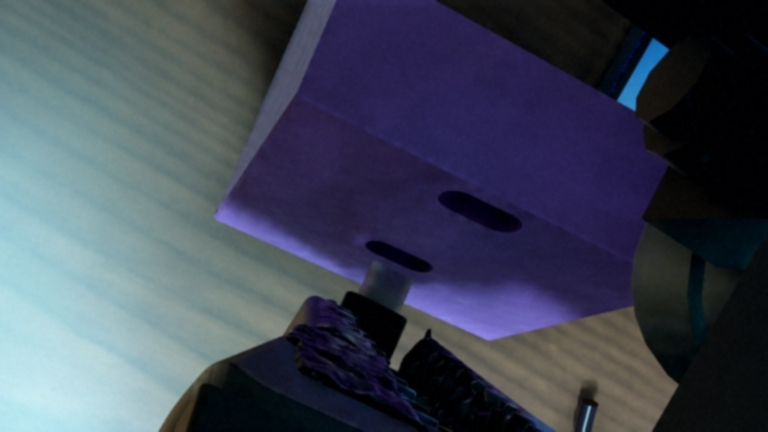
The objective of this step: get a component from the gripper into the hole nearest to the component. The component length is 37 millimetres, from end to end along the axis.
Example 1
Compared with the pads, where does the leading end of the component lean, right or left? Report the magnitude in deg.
0°
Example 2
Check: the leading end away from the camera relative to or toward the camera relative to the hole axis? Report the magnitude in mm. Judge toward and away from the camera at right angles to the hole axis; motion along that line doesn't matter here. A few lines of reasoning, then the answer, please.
Leading end at (393, 271), hole at (399, 256)
Gap along the axis ≈ 3.7 mm
Pushed straight in, it lands at (399, 252)
Its miss has a component of 4.4 px toward the camera
Scale that way ≈ 1.89 px/mm
Offset = 4.4 / 1.89 = 2.3 mm
=> toward, 2.3 mm
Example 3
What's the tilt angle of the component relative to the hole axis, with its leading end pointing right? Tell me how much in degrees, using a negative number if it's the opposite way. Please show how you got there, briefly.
Leading end at (393, 271)
10 mm back along its center line: (369, 322)
If it were straight, that would be at (375, 323)
The difference has a component of 6.0 px left
At about 5.81 px/mm, that's 6.0 / 5.81 = 1.0 mm
Its tail end leans asin(1.0 / 10) = 6° that way, so its leading end points right
=> +6
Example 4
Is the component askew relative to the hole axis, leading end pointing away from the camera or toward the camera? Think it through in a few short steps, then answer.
If it were straight, the component would be seen about 71° from end-on
It's seen about 79° from end-on
Its tail end leans 79 - 71 = 8° away from the camera, so its leading end points toward the camera
=> toward
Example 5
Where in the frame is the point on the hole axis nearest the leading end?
(392, 275)
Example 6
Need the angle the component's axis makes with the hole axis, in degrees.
10°
